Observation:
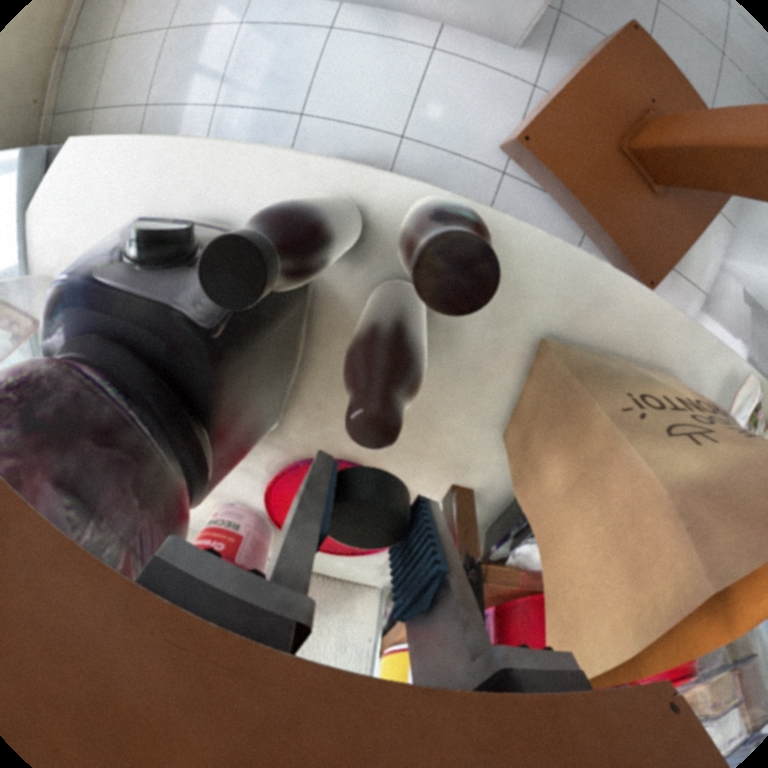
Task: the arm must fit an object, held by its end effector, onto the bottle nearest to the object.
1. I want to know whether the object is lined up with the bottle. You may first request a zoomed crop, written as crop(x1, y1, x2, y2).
crop(290, 370, 480, 560)
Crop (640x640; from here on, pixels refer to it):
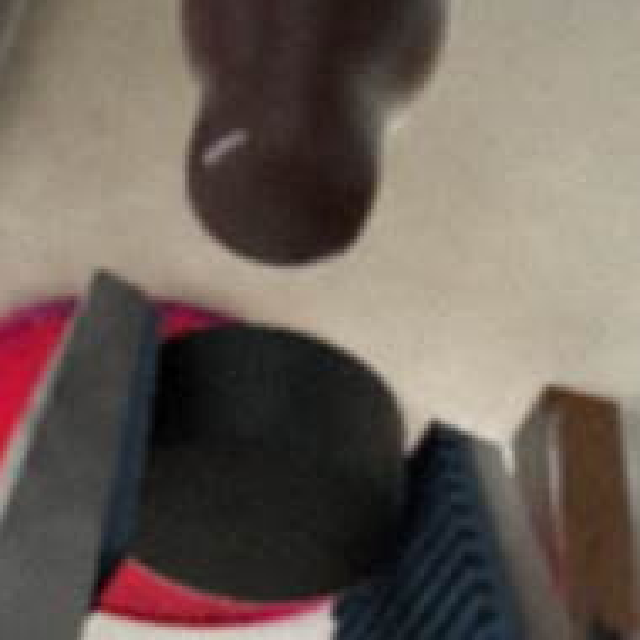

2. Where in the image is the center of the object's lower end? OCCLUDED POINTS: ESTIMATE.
(262, 420)

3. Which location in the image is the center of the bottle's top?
(275, 212)

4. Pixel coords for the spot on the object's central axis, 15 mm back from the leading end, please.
(242, 531)

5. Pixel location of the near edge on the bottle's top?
(286, 148)

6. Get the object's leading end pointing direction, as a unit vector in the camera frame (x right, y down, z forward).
[0.10, -0.54, 0.84]

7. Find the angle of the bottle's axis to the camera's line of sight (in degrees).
39°

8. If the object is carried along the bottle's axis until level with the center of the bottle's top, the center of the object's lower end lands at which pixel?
(298, 211)

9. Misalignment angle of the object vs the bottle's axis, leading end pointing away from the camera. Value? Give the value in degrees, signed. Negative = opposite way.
-2
